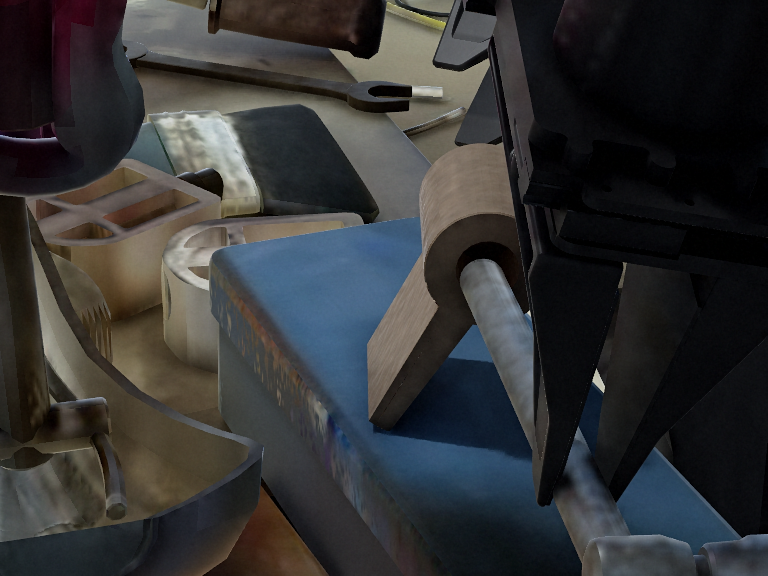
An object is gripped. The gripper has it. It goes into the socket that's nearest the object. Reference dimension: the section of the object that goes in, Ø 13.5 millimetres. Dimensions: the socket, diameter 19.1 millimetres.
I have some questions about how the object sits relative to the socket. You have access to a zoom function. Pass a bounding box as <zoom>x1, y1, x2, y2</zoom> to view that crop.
<zoom>400, 210, 560, 370</zoom>
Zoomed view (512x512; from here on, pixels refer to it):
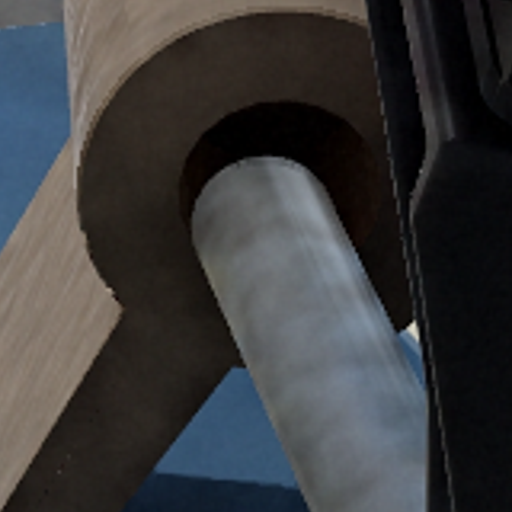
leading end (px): [260, 219]
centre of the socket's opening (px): [280, 192]
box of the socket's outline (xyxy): [179, 101, 380, 282]
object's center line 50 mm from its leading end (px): [351, 415]
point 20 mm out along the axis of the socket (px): [291, 288]
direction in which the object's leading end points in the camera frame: [-0.13, -0.35, 0.93]
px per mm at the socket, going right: 10.6
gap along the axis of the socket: 1.7 mm
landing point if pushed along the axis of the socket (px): [259, 211]
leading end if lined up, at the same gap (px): [281, 200]
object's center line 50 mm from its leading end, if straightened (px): [287, 468]
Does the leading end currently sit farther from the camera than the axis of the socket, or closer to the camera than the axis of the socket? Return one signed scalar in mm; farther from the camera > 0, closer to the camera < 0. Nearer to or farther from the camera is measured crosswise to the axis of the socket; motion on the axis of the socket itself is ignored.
1.7
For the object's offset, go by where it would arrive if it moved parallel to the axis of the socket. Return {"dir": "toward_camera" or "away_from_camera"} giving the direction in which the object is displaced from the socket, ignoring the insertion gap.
{"dir": "away_from_camera"}
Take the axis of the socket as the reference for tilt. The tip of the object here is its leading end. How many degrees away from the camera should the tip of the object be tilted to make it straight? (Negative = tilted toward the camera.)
-5°
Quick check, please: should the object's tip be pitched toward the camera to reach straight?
Yes
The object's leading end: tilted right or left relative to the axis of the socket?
left
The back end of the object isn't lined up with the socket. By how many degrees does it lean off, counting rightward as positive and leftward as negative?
+7°
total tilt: 9°
